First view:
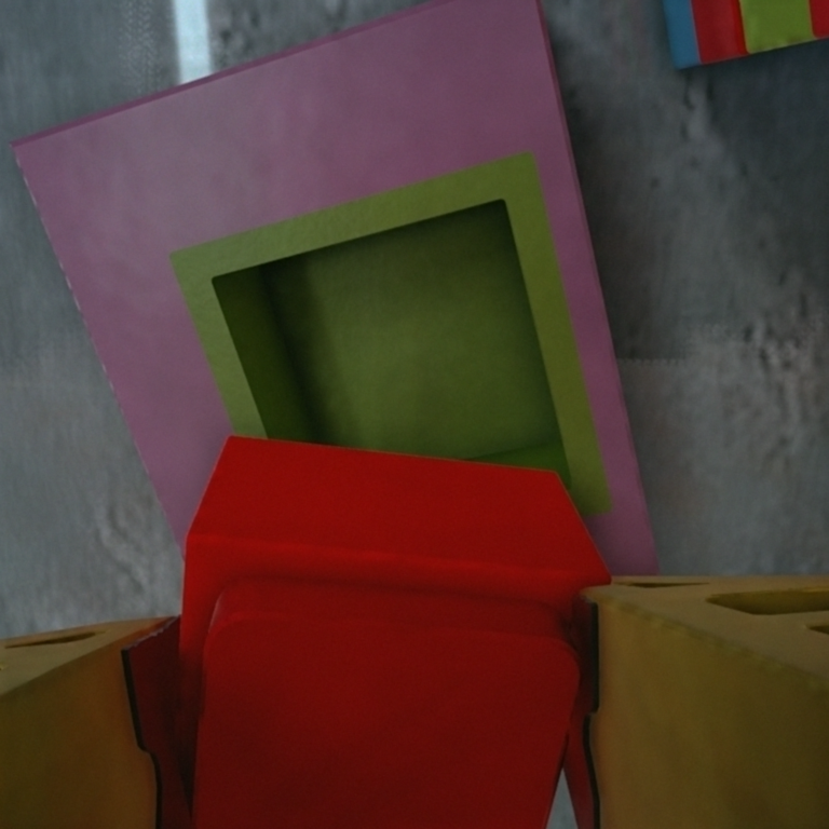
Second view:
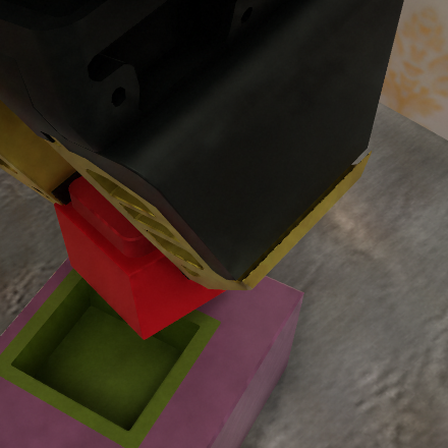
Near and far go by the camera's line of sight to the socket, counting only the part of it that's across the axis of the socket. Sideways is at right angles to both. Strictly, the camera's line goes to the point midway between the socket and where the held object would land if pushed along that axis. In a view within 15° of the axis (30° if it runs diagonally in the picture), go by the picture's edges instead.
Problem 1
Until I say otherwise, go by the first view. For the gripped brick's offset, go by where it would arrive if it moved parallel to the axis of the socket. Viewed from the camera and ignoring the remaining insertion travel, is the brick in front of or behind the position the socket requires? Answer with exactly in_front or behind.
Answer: behind
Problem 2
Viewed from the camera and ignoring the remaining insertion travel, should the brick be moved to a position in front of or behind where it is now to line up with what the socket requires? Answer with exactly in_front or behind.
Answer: in_front
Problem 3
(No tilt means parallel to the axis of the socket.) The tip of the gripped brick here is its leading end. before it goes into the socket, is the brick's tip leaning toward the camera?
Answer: no
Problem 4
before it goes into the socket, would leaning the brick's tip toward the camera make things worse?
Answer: no
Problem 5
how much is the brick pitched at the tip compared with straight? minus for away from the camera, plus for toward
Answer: -5°
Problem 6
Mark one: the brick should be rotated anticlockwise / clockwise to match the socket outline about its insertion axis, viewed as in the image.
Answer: anticlockwise
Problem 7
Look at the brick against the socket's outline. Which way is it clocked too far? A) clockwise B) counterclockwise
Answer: A
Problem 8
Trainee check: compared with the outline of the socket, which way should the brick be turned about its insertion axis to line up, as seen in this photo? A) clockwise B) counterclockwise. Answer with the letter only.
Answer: B
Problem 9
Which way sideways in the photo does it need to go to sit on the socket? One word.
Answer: left
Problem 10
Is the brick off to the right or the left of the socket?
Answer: It's off to the right.
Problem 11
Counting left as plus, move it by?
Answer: 6.3 mm
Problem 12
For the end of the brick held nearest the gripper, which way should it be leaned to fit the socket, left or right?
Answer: left
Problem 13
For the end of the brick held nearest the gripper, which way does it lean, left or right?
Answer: right
